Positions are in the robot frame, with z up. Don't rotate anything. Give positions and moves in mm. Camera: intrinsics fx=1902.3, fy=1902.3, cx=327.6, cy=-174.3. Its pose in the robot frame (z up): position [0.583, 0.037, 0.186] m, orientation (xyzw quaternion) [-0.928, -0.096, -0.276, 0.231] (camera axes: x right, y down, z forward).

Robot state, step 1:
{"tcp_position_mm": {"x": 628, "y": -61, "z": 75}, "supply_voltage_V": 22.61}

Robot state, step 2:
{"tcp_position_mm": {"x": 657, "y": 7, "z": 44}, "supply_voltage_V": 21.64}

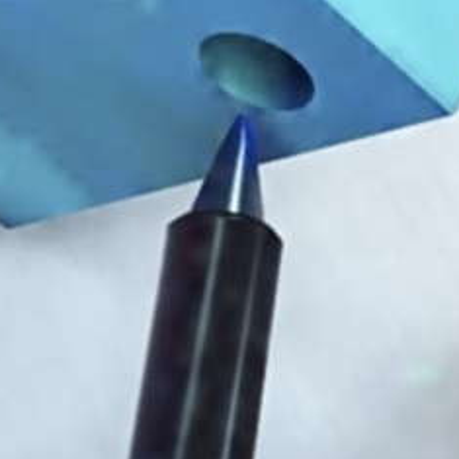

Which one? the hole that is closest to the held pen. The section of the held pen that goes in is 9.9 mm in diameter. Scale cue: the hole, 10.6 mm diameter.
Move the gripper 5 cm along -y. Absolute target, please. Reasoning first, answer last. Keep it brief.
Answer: Now at {"x": 657, "y": 7, "z": 44}
Move by {"x": 0, "y": -50, "z": 0}
x: 657 + 0 = 657
y: 7 - 50 = -43
z: 44 + 0 = 44
=> {"x": 657, "y": -43, "z": 44}
